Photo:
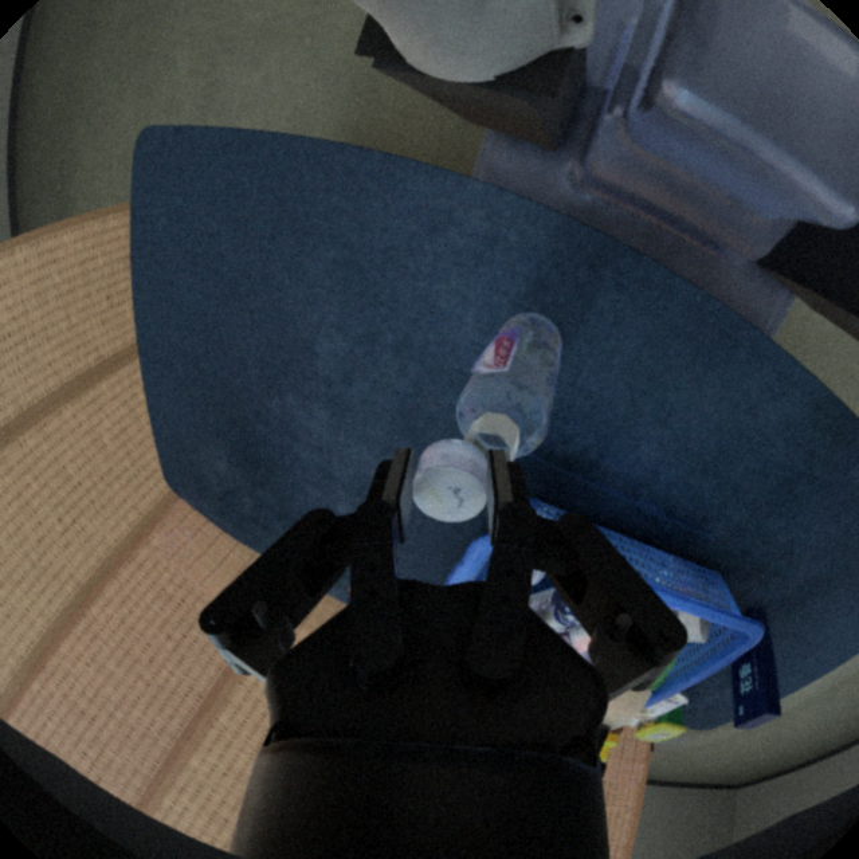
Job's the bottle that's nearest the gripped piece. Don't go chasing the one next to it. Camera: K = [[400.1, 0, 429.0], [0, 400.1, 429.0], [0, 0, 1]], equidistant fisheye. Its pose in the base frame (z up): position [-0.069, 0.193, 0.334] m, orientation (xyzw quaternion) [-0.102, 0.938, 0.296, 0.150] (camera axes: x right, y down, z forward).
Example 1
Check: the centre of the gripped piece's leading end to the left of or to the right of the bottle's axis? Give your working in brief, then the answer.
Leading end at (453, 467), bottle at (487, 452)
Gap along the axis ≈ 17.4 mm
Pushed straight on, it lands at (464, 446)
Its miss has a component of 24.2 px to the left
Scale that way ≈ 1.98 px/mm
Offset = 24.2 / 1.98 = 12.2 mm
=> left
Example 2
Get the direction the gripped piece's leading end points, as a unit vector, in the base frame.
[0.19, 0.05, -0.98]
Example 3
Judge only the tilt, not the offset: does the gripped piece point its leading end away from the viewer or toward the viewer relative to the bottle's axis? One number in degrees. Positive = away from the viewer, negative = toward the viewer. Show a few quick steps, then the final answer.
If it were straight, the gripped piece would be seen about 42° from end-on
It's seen about 38° from end-on
Its back end leans 42 - 38 = 4° toward the viewer, so its leading end points away from the viewer
=> 4
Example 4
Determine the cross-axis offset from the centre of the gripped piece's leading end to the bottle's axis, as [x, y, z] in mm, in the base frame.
[-12.5, -0.5, 0.0]
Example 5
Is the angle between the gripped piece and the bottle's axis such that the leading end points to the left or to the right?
left
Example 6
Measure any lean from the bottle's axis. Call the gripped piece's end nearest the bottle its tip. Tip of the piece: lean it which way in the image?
Right
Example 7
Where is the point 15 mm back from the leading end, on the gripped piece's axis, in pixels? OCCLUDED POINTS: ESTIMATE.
(450, 487)
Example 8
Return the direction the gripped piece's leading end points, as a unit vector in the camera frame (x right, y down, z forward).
[0.15, -0.52, 0.84]
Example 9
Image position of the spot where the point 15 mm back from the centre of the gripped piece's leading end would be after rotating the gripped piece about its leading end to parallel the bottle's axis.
(444, 487)
